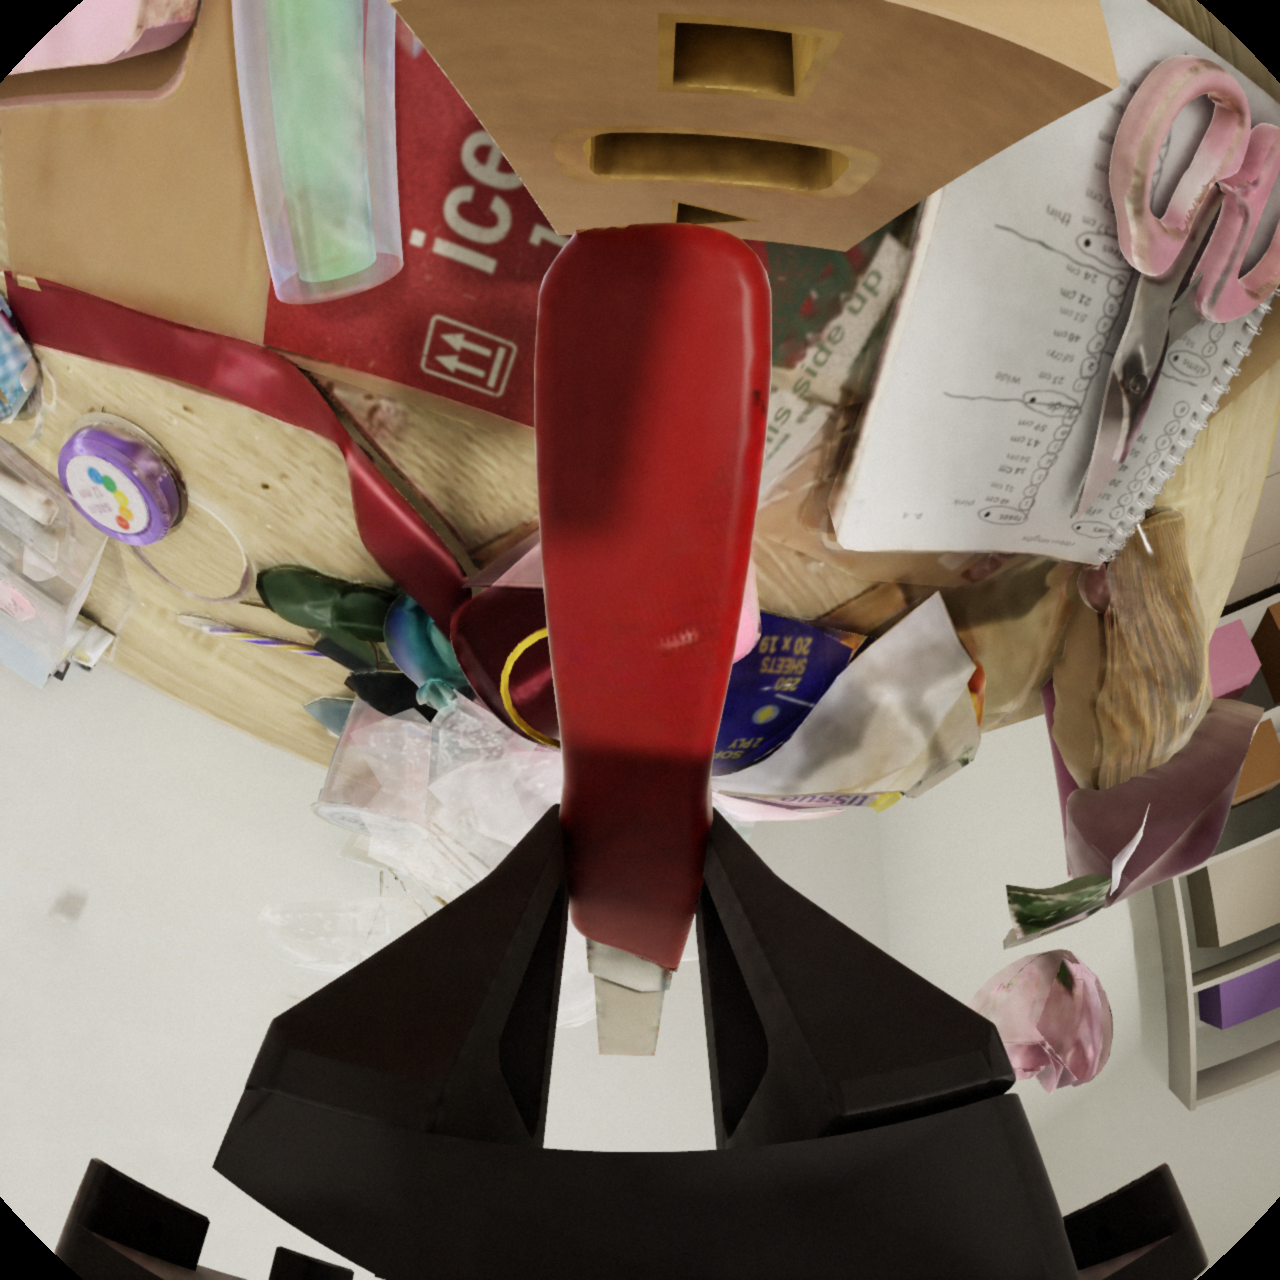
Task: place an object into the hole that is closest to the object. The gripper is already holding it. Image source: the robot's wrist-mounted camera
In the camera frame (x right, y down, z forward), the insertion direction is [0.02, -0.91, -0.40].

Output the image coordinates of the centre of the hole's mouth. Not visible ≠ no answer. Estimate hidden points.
[715, 161]
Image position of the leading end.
[658, 227]
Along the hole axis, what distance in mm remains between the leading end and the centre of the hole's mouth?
9.6 mm
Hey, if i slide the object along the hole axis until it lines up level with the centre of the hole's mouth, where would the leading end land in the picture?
[659, 158]
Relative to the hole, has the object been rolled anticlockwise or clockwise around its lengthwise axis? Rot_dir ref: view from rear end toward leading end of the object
anticlockwise
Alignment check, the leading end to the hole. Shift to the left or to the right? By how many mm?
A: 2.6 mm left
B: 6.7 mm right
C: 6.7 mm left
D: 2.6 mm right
B
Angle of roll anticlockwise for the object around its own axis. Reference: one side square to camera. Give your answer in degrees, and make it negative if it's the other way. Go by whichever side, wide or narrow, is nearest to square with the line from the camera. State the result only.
9
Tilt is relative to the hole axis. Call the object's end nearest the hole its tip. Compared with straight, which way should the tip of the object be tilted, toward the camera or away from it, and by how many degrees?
Away from the camera, 5°
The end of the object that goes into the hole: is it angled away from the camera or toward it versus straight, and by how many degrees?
Toward the camera, 5°
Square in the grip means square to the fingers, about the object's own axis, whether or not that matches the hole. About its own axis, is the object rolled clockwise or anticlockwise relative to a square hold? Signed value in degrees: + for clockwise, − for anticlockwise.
-11
